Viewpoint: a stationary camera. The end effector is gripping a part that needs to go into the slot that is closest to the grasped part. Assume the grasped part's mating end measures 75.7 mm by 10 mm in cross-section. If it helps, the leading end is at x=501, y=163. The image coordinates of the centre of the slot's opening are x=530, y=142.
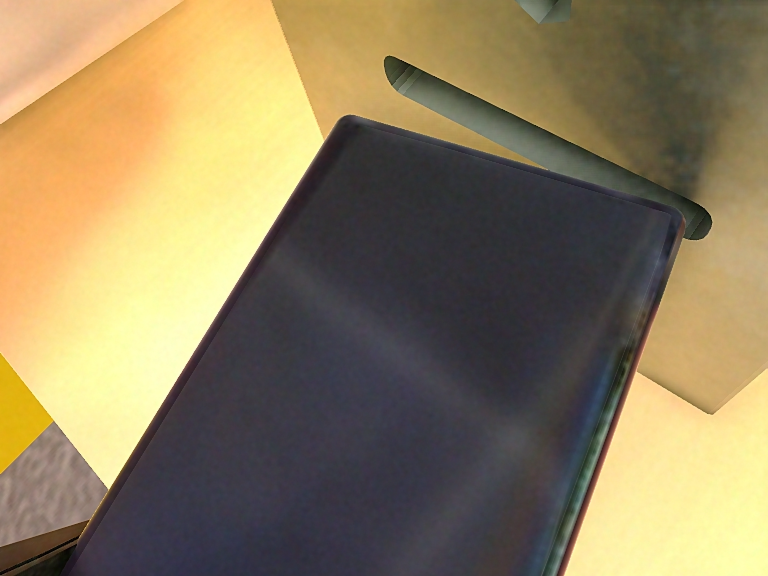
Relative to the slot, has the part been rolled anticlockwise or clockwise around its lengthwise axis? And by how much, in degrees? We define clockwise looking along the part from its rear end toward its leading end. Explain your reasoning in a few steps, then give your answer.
Across its leading end, its midline runs from x=348, y=119 to x=684, y=215
Matched to the slot, that would run from x=347, y=117 to x=683, y=217
So it's rolled about 1° anticlockwise
Answer: anticlockwise, 1 degree
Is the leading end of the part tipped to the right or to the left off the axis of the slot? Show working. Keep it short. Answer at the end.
Leading end at x=501, y=163
50 mm back along its center line: x=398, y=373
If it were straight, that would be at x=352, y=349
The difference has a component of 50.1 px to the right
At about 5.38 px/mm, that's 50.1 / 5.38 = 9.3 mm
Its rear end leans asin(9.3 / 50) = 11° that way, so its leading end points to the left
Answer: left
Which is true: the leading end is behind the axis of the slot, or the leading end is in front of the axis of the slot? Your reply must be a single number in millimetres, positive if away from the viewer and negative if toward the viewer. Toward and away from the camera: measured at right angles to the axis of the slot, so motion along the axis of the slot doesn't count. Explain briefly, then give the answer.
Leading end at x=501, y=163, slot at x=530, y=142
Gap along the axis ≈ 7.2 mm
Pushed straight in, it lands at x=520, y=139
Its miss has a component of 3.3 px away from the viewer
Scale that way ≈ 2.58 px/mm
Offset = 3.3 / 2.58 = 1.3 mm
Answer: +1.3
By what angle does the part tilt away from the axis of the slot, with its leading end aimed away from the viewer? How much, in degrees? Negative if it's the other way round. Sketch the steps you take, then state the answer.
If it were straight, the part would be seen about 61° from end-on
It's seen about 56° from end-on
Its rear end leans 61 - 56 = 5° toward the viewer, so its leading end points away from the viewer
Answer: +5
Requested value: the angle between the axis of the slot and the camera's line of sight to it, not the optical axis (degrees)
59 degrees
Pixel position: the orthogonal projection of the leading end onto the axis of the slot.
x=510, y=166
